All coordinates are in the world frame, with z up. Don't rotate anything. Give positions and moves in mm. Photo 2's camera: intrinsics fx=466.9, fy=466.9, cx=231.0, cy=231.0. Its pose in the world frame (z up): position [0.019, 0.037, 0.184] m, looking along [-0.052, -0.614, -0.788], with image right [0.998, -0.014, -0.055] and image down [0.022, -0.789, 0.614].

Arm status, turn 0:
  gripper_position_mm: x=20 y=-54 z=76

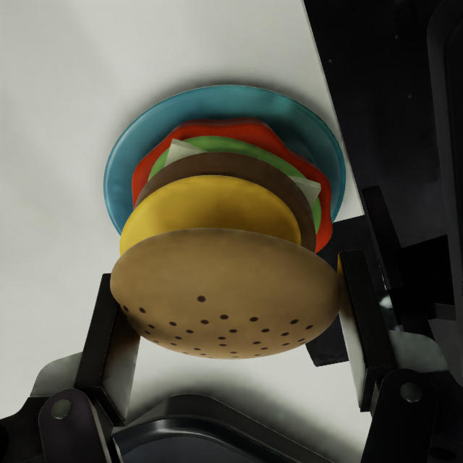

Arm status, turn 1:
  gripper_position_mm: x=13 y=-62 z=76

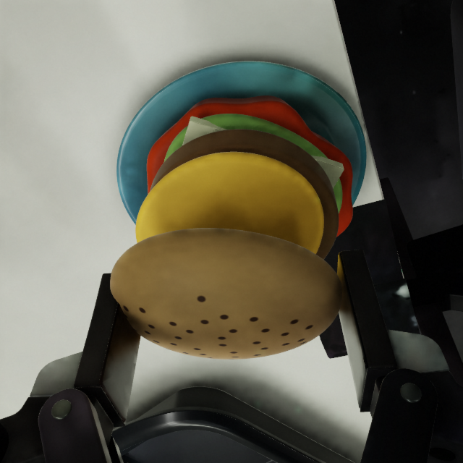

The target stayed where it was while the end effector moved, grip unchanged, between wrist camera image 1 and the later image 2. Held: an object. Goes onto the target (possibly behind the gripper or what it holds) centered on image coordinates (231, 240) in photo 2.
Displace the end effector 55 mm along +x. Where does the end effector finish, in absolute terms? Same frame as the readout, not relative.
x=68 y=-62 z=76

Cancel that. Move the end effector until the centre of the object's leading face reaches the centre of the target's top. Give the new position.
x=13 y=-63 z=57

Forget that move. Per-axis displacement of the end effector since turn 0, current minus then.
x=-7 y=-8 z=0
